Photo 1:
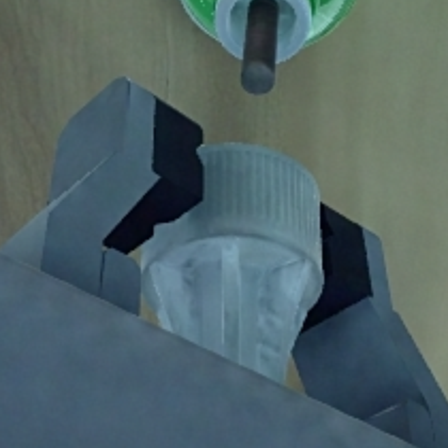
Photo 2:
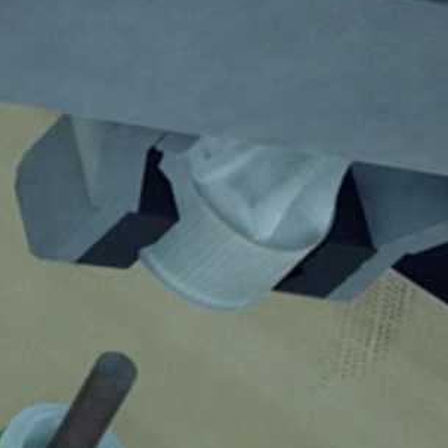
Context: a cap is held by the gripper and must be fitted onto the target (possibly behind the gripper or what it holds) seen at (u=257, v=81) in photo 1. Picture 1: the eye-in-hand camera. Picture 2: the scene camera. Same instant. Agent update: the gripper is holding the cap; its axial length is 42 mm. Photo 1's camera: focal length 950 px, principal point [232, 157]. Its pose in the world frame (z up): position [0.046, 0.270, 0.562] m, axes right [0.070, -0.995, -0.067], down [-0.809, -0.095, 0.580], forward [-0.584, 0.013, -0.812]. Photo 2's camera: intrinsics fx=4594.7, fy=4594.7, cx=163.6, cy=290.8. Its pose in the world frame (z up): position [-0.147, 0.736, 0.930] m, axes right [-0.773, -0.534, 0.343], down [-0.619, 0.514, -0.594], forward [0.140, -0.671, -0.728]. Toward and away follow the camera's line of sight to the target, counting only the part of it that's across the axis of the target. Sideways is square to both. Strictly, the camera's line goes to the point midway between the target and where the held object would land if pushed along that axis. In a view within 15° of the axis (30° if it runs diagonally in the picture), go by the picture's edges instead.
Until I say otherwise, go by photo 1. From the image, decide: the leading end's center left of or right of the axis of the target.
Left

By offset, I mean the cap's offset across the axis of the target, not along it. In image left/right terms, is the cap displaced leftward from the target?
Yes

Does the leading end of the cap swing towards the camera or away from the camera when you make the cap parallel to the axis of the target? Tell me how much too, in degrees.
12 deg away

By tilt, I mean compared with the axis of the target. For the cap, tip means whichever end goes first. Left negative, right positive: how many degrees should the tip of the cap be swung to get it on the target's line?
5°

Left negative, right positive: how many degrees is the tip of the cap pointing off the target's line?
-5°
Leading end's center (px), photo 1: [230, 200]
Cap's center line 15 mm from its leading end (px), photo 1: [231, 275]
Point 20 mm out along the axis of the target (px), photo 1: [252, 139]
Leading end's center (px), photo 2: [194, 229]
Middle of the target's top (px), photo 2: [117, 367]
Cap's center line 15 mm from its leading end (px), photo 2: [250, 177]
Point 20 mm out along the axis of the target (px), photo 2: [162, 290]
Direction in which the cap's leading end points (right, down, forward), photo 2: [-0.54, 0.50, 0.68]
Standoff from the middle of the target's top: 37.8 mm
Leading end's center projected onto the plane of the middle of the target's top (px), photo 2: [109, 377]
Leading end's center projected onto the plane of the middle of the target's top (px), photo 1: [243, 80]
